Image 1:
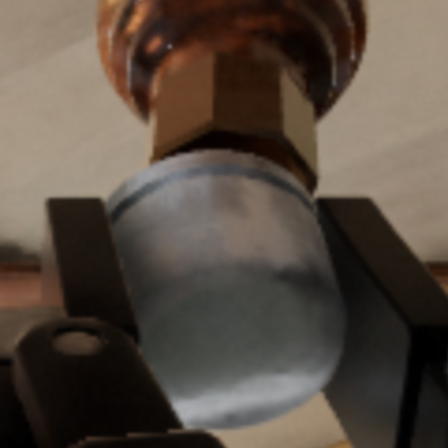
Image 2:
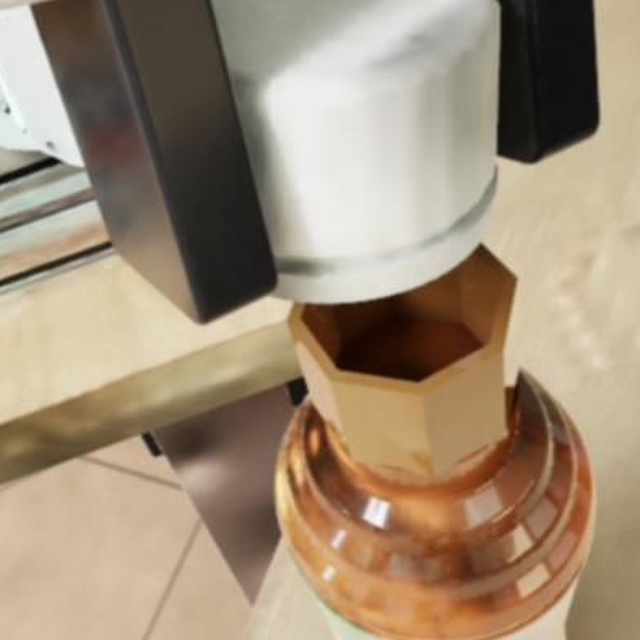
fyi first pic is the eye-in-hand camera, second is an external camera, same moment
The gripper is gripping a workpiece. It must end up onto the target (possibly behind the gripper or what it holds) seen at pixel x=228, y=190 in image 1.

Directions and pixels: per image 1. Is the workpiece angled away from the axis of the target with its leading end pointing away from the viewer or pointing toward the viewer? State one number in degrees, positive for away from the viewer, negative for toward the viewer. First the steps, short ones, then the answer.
Leading end at (202, 244)
20 mm back along its center line: (229, 352)
If it were straight, that would be at (198, 358)
The difference has a component of 4.9 px toward the viewer
At about 6.07 px/mm, that's 4.9 / 6.07 = 0.8 mm
Its tail end leans asin(0.8 / 20) = 2° that way, so its leading end points away from the viewer
Answer: 2
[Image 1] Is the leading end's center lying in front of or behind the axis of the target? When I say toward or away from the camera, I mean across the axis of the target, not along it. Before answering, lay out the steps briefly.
Image 1: leading end at (202, 244), target at (228, 190)
Image 2: leading end at (333, 200), target at (400, 300)
Let g be the gap along the axis, d the offset away from image 1's camera, and s the offset to the right in image 1
s ≈ -3.2 mm
In image 1 it looks 6.8 mm out along the axis: 0.63 g + 0.78 d + 0.01 s = 6.8
In image 2 it looks 10.4 mm out along the axis: 0.63 g - 0.62 d + 0.47 s = 10.4
Solving: g = 15.3 mm, d = -3.6 mm
Answer: in front
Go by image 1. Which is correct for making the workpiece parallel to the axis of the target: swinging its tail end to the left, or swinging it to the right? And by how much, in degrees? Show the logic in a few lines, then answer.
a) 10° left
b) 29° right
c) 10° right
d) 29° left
Leading end at (202, 244)
20 mm back along its center line: (229, 352)
If it were straight, that would be at (198, 358)
The difference has a component of 30.5 px to the right
At about 8.82 px/mm, that's 30.5 / 8.82 = 3.5 mm
Its tail end leans asin(3.5 / 20) = 10° that way, so its leading end points to the left
Answer: a
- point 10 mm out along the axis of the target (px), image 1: (227, 238)
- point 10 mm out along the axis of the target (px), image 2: (389, 237)
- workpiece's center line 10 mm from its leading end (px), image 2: (328, 110)
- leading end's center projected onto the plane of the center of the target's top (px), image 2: (355, 299)
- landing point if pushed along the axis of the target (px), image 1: (205, 169)
